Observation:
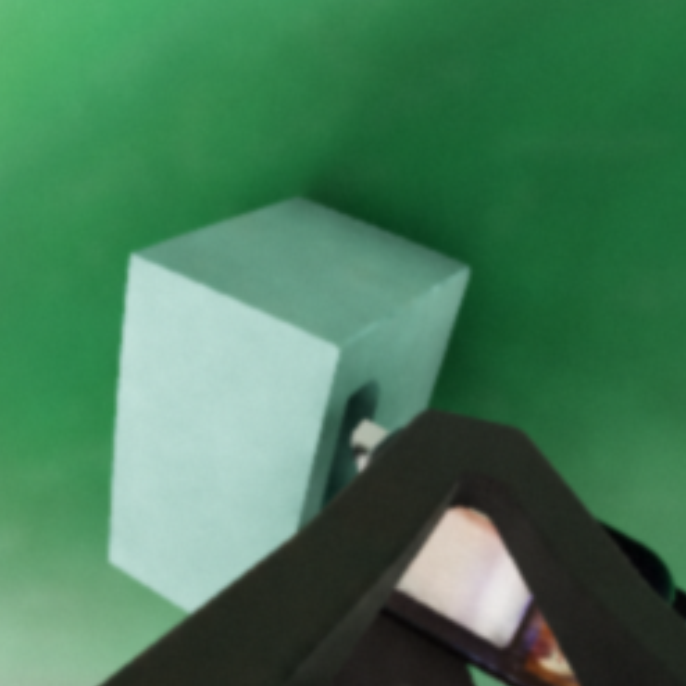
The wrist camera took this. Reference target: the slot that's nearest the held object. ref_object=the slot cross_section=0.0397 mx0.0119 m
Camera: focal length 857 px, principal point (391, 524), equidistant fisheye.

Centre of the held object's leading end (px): (346, 492)
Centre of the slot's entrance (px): (339, 489)
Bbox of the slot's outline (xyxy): [301, 379, 379, 594]
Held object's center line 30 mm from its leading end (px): (523, 589)
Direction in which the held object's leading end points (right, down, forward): [-0.85, -0.47, 0.23]
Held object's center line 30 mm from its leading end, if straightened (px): (525, 587)
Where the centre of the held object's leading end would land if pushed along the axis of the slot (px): (331, 484)
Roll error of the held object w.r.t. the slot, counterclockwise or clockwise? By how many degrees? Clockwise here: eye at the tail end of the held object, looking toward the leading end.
Counterclockwise, 15 deg
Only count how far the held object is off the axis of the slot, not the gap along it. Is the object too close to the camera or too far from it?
Too close
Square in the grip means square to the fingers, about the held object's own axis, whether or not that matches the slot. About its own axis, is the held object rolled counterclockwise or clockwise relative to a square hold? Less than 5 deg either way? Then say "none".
Counterclockwise
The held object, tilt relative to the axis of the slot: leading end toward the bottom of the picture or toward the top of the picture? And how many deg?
Up, 1 deg
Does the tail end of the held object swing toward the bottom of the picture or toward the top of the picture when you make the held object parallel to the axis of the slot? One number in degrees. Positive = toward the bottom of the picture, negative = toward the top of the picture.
-1
